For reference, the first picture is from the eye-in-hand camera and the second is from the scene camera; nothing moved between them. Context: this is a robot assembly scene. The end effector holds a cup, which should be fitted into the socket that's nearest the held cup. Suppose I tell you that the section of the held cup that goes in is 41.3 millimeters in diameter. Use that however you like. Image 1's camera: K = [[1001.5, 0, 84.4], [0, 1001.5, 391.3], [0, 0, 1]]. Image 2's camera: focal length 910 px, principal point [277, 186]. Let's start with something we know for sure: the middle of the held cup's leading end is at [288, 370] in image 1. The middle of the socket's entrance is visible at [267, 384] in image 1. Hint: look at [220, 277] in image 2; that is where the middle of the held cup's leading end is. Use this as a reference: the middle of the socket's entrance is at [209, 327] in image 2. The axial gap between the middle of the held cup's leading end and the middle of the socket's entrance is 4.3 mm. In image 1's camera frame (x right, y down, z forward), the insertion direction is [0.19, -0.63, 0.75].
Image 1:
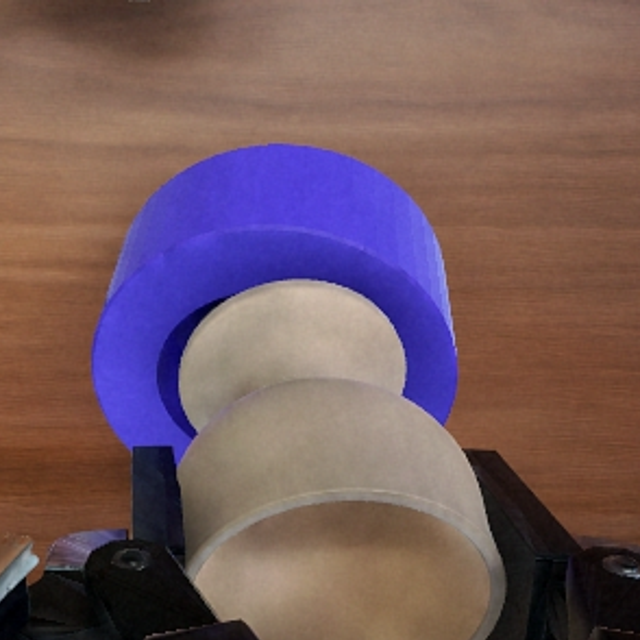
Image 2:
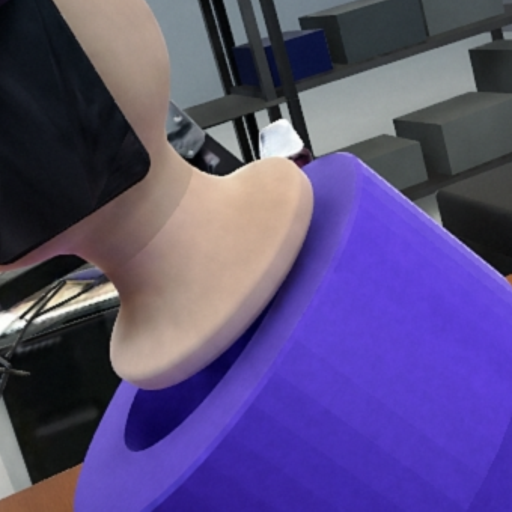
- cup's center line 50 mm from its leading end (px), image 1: [328, 569]
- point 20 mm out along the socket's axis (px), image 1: [260, 453]
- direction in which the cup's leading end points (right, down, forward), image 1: [0.04, -0.61, 0.79]
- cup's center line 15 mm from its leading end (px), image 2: [147, 217]
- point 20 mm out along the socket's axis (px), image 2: [106, 253]
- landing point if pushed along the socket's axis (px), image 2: [241, 293]
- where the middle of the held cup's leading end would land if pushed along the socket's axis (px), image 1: [289, 356]
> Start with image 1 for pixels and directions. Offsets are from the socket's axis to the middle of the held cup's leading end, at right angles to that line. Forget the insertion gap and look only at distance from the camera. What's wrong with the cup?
Too close to the camera.
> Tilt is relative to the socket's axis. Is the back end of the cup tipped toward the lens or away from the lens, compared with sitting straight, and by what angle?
Toward the lens, 2°
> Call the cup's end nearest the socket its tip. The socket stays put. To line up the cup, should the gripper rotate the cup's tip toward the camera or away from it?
Rotate the tip 2° toward the camera.
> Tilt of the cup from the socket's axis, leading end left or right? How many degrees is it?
left, 9°
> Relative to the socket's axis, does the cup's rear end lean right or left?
right
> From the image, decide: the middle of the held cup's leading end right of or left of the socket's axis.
right
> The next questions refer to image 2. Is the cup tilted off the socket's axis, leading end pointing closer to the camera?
no
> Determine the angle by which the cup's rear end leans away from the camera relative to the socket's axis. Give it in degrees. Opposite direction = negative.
-9
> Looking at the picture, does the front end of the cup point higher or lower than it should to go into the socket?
lower
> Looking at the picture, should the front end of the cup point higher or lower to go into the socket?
higher
